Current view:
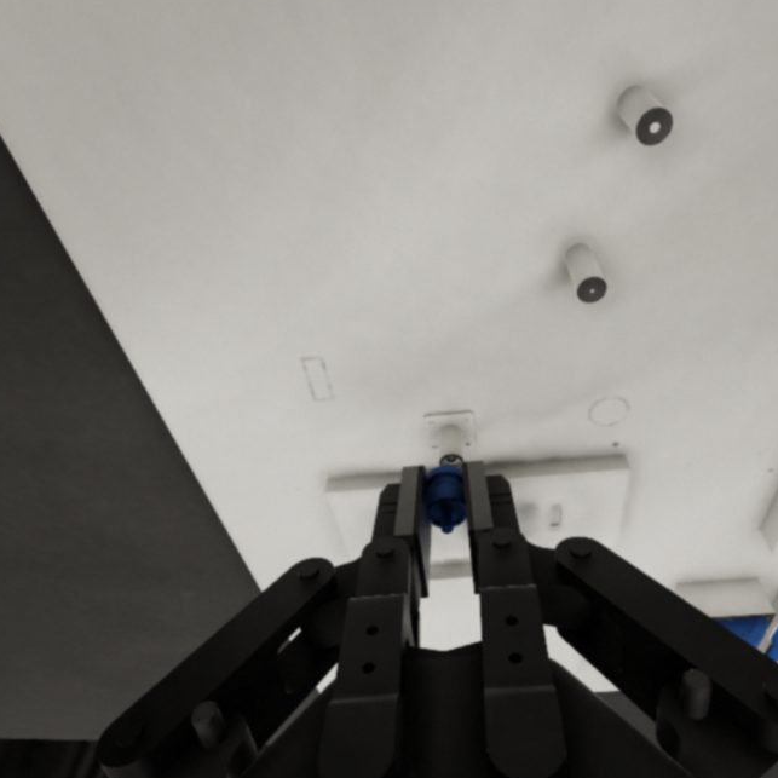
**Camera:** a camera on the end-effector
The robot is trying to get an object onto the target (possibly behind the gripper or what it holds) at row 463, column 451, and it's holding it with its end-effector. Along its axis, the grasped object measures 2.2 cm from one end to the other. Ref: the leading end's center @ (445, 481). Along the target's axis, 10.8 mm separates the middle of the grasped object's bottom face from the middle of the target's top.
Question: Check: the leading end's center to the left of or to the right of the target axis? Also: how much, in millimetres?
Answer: 2 mm left
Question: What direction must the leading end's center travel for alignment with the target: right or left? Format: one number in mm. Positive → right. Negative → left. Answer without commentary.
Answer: +2
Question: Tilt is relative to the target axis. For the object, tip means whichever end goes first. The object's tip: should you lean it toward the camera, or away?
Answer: toward
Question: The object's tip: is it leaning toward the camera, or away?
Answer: away
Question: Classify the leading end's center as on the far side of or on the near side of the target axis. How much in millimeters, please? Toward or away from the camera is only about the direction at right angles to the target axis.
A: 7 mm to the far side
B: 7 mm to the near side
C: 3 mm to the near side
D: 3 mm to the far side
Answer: C
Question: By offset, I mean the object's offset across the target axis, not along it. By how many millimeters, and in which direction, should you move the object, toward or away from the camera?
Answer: 3 mm away from the camera
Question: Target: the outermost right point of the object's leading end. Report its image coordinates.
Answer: (467, 480)
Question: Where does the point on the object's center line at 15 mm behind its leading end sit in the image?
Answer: (447, 513)
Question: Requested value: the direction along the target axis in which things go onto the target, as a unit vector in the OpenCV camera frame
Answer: [-0.01, -0.69, 0.72]
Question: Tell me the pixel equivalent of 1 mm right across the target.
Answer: 2.9
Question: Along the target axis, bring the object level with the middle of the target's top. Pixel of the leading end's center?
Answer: (444, 457)
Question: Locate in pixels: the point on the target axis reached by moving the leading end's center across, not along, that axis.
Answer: (452, 487)
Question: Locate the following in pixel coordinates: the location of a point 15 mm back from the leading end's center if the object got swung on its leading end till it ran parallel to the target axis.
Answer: (447, 518)
